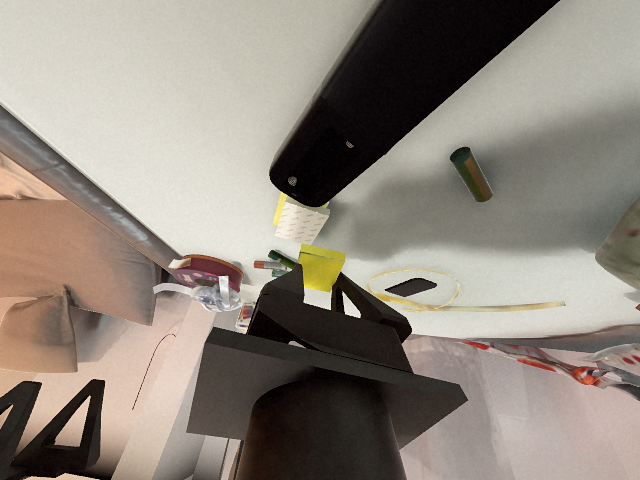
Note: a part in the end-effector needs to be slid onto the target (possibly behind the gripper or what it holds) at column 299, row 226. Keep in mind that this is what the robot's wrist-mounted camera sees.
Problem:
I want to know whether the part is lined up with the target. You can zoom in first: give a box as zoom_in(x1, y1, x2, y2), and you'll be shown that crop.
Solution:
zoom_in(250, 150, 390, 290)
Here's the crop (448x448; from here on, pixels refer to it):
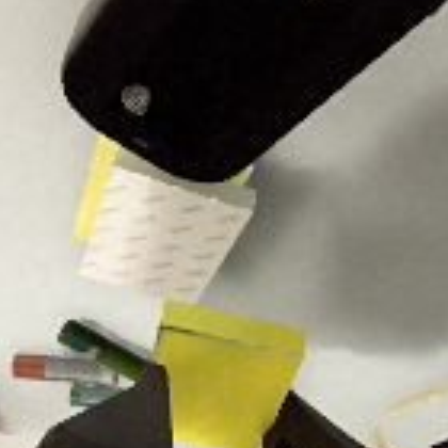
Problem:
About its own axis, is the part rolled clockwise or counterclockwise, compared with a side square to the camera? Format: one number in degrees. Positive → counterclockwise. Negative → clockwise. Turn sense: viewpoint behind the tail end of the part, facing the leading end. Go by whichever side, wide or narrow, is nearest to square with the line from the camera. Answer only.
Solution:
-7
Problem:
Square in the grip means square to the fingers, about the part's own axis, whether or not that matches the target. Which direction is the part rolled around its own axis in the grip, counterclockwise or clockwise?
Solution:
counterclockwise
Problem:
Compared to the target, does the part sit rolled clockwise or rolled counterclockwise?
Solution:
counterclockwise
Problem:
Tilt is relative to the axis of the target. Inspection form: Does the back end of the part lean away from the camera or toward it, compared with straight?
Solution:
The back end leans 11° toward the camera.
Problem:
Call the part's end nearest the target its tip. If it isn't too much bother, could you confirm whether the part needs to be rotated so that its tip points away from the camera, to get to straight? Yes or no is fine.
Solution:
No
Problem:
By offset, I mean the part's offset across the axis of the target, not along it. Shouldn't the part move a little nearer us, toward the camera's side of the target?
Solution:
Yes
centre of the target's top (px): (158, 246)
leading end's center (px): (216, 372)
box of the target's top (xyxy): [79, 165, 252, 307]
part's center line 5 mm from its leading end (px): (214, 386)
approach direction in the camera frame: [0.11, -0.82, 0.56]
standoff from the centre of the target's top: 2.7 cm
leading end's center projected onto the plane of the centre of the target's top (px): (226, 291)
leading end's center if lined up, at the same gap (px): (140, 329)
